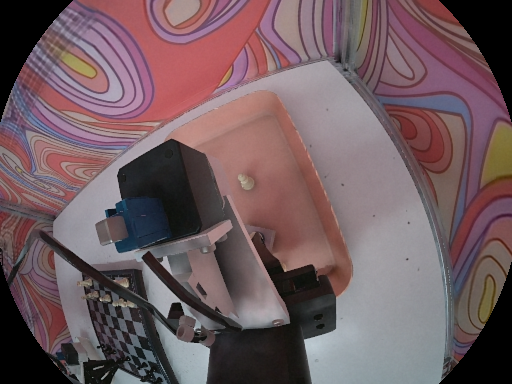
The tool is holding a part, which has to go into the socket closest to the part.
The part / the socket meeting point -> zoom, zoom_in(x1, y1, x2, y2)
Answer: zoom_in(200, 190, 300, 290)
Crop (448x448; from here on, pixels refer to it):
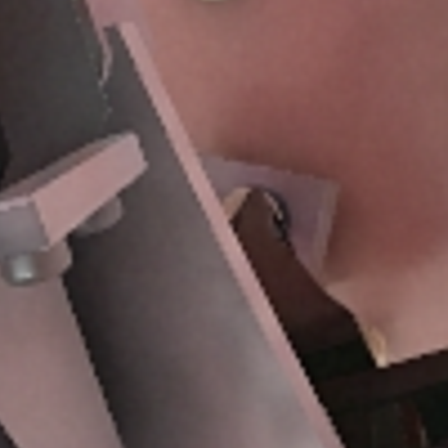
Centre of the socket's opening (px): [256, 219]
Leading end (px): [249, 218]
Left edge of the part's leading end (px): [218, 218]
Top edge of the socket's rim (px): [256, 185]
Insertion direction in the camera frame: [0.24, 0.25, 0.94]

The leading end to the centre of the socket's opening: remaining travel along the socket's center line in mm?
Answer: Can't tell exactly when looking along the axis: about 0 to 16 mm. A look from the side would settle it.
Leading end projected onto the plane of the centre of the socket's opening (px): [254, 218]

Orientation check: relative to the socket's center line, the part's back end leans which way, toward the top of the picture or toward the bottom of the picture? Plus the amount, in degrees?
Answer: Hard to tell from this view: probably between 20° up and 53° down. A closer look or another angle would help.

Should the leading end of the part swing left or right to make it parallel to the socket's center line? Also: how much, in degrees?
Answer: Unclear from this view: probably between 17° left and 55° right. I'd look again from closer, or from another side.
